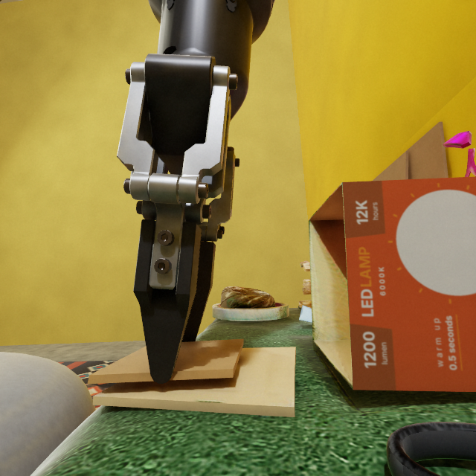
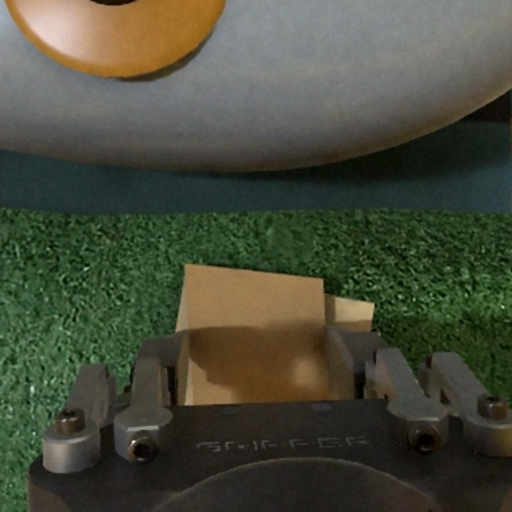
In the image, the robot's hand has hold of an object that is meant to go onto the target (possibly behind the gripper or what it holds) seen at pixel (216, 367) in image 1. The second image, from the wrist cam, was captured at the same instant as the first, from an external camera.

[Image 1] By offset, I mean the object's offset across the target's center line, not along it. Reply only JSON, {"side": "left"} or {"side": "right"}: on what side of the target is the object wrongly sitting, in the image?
{"side": "left"}
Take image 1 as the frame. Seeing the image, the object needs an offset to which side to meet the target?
The right
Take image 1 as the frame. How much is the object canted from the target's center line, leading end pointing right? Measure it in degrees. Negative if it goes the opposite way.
-0.7
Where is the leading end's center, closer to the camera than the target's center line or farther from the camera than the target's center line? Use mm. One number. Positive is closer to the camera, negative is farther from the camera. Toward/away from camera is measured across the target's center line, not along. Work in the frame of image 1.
1
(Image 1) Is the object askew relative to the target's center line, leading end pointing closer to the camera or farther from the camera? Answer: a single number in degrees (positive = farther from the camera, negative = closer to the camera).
0.4
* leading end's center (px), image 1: [180, 361]
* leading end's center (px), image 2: [255, 341]
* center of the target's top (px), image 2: [265, 382]
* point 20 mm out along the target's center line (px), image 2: [269, 397]
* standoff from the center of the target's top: 4 mm
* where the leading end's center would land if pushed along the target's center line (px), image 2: [254, 339]
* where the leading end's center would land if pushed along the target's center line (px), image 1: [180, 371]
